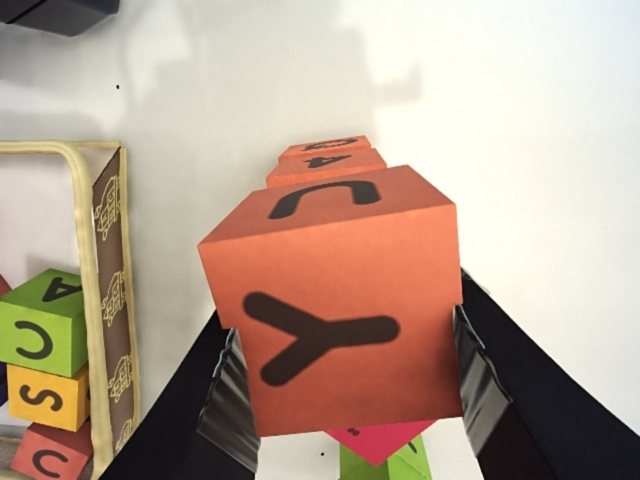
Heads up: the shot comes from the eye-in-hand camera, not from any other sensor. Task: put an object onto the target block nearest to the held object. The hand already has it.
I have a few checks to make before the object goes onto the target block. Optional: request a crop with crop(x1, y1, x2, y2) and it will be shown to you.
crop(90, 60, 480, 450)
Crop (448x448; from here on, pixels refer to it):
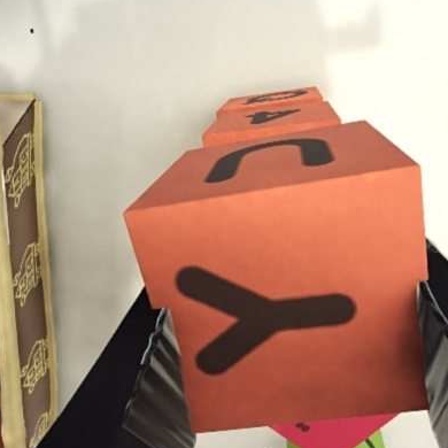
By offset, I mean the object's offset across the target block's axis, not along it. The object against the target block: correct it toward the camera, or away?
away
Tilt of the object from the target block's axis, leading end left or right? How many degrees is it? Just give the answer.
left, 0.1 degrees
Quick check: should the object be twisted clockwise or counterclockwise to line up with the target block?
clockwise
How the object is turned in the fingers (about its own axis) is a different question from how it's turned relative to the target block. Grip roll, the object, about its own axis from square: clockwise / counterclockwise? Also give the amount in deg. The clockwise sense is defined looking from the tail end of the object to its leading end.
counterclockwise, 1.5 degrees
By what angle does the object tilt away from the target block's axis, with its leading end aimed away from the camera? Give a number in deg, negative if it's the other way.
1.3
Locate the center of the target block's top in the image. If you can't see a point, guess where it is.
(278, 193)
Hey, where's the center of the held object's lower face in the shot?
(288, 219)
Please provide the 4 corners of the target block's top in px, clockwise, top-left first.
(200, 134), (342, 117), (350, 247), (222, 259)
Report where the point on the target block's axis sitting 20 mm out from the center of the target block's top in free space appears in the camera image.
(277, 213)
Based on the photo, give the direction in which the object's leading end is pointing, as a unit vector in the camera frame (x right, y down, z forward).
[0.05, -0.34, 0.94]
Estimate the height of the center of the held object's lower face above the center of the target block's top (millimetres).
34.8 mm
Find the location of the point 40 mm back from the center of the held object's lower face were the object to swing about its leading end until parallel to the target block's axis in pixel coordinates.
(289, 295)
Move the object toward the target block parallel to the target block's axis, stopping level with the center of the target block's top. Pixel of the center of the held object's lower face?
(288, 182)
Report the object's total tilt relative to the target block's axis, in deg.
1.3 degrees
